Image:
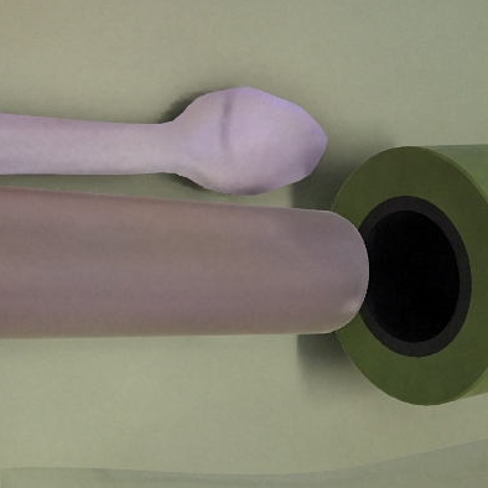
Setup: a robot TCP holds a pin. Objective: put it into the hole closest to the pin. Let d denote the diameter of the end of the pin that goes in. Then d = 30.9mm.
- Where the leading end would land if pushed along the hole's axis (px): (407, 262)
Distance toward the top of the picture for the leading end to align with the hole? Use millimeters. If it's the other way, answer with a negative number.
-3.7
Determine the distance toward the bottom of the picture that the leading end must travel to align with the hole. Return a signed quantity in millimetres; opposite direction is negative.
3.7
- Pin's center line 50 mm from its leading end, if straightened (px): (159, 293)
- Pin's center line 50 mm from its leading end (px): (161, 267)
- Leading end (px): (329, 272)
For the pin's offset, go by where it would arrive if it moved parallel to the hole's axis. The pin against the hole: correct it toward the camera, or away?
away
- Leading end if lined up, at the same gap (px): (328, 287)
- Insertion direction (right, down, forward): [0.79, -0.08, 0.61]
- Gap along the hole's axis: 27.8 mm
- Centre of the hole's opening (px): (407, 276)
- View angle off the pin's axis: 47 deg
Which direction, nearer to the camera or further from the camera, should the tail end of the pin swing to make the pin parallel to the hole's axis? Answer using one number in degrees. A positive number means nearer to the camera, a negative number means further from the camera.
-2
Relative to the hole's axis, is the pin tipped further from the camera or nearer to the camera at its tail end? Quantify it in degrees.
Nearer, 2 deg
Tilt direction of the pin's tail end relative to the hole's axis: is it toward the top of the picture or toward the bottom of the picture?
Up
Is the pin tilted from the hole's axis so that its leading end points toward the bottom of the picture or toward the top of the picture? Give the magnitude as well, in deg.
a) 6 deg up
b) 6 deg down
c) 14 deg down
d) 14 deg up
b
